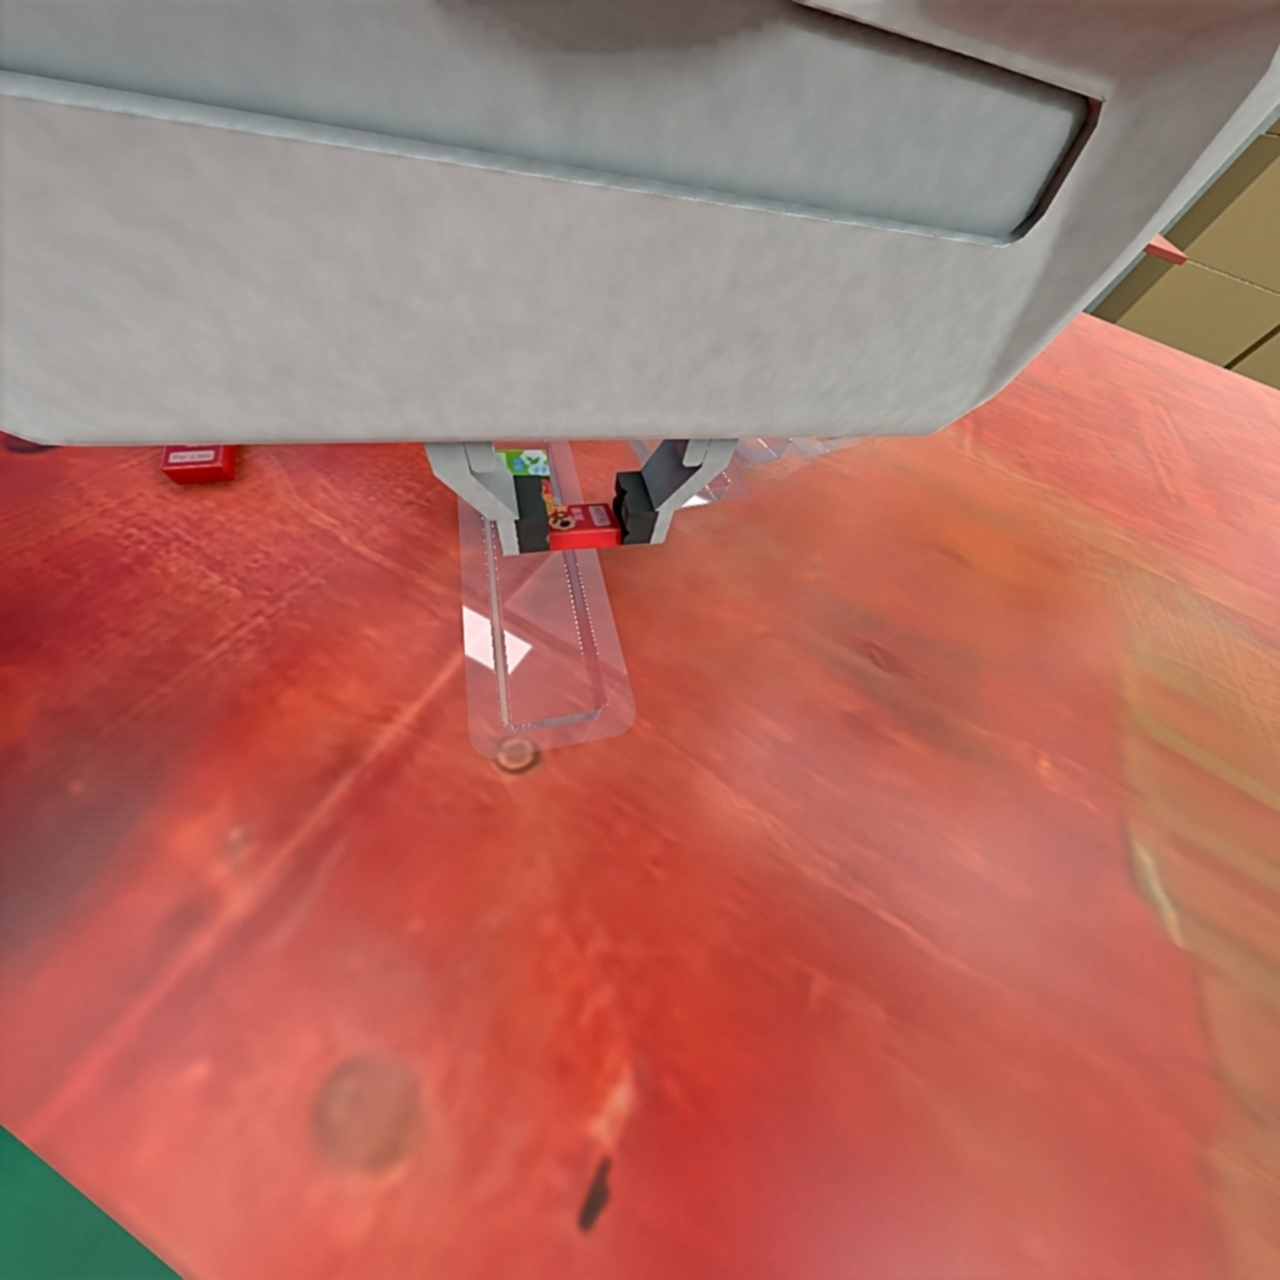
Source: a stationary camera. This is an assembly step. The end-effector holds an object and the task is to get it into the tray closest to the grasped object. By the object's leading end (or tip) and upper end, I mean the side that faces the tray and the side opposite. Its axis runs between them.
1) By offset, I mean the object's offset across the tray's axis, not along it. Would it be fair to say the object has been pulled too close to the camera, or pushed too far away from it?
pushed
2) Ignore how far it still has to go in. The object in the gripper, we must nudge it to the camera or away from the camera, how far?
To the camera, 3.7 mm.
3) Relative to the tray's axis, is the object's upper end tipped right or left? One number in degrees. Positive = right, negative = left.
-3
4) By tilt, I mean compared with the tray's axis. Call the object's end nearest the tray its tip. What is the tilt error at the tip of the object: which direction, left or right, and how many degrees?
Right, 3°
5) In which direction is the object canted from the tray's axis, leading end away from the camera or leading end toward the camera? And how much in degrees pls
Toward, 10 degrees
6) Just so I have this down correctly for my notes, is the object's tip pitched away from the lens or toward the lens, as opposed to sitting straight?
Toward
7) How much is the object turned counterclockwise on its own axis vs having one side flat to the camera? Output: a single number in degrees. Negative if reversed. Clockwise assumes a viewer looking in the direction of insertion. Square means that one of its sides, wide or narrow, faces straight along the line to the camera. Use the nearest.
10
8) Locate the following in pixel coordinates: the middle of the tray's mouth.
[531, 550]
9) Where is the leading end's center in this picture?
[582, 534]
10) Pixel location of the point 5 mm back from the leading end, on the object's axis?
[582, 522]
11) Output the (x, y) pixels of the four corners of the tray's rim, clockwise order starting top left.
[477, 440], [549, 441], [608, 708], [502, 727]
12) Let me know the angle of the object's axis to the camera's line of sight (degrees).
55 degrees
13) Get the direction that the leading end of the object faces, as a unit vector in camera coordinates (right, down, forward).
[-0.12, 0.64, 0.76]
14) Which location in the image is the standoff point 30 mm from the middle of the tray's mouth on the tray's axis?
[525, 476]
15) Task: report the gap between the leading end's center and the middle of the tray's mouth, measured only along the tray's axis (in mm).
5.4 mm
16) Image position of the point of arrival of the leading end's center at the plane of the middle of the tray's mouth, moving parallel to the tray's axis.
[581, 545]
